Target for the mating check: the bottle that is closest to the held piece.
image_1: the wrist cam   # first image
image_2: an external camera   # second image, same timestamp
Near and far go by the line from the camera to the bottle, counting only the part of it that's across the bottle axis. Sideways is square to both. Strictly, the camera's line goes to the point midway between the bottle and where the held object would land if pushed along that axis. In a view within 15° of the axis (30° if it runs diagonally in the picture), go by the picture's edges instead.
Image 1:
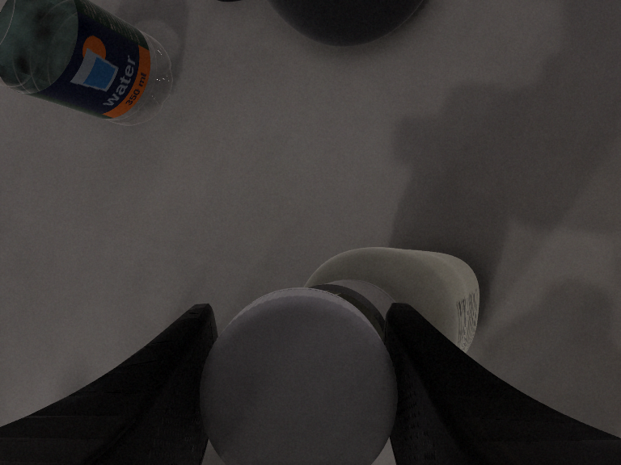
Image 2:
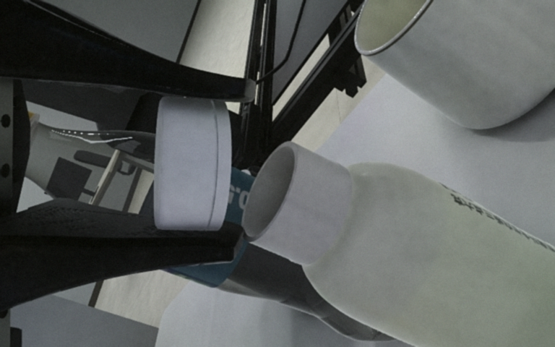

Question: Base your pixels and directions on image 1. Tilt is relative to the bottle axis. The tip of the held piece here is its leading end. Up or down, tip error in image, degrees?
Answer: Up 11°
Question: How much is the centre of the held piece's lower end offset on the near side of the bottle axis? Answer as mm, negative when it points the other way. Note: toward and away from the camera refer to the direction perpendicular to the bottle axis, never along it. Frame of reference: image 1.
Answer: -2
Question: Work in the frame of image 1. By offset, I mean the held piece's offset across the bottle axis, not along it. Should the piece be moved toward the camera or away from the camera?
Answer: toward the camera
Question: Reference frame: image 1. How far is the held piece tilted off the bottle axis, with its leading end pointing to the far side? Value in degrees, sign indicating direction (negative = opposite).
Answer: 19
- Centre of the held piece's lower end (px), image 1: (300, 374)
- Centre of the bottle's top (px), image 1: (328, 350)
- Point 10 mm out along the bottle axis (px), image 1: (314, 357)
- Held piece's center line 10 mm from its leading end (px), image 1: (299, 386)
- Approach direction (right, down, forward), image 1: [0.38, 0.04, 0.93]
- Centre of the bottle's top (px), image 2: (267, 190)
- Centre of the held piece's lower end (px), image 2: (217, 165)
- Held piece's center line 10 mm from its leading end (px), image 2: (183, 163)
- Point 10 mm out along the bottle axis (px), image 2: (239, 177)
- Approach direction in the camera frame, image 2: [0.85, 0.40, 0.34]
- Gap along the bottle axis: 17 mm
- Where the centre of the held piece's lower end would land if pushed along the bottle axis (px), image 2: (266, 187)
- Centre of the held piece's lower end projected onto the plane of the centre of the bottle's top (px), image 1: (326, 360)
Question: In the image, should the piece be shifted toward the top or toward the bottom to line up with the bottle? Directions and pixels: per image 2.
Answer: Toward the bottom
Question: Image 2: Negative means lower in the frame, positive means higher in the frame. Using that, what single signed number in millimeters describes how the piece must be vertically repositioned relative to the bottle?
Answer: -1 mm
